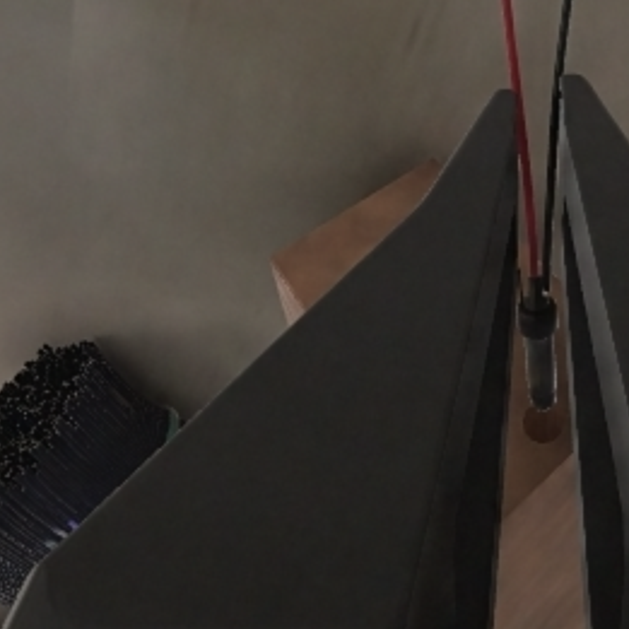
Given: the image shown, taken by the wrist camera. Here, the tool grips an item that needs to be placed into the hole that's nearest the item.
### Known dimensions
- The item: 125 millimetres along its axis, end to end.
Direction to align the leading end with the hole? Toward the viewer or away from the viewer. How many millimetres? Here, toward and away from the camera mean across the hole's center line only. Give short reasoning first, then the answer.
Leading end at (543, 404), hole at (545, 421)
Gap along the axis ≈ 18.7 mm
Pushed straight in, it lands at (550, 483)
Its miss has a component of 62.7 px toward the viewer
Scale that way ≈ 6.96 px/mm
Offset = 62.7 / 6.96 = 9.0 mm
Final answer: 9.0 mm away
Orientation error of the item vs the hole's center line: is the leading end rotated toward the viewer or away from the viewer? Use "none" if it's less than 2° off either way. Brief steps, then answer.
If it were straight, the item would be seen about 32° from end-on
It's seen about 51° from end-on
Its rear end leans 51 - 32 = 19° away from the viewer, so its leading end points toward the viewer
Final answer: toward
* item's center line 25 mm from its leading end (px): (533, 232)
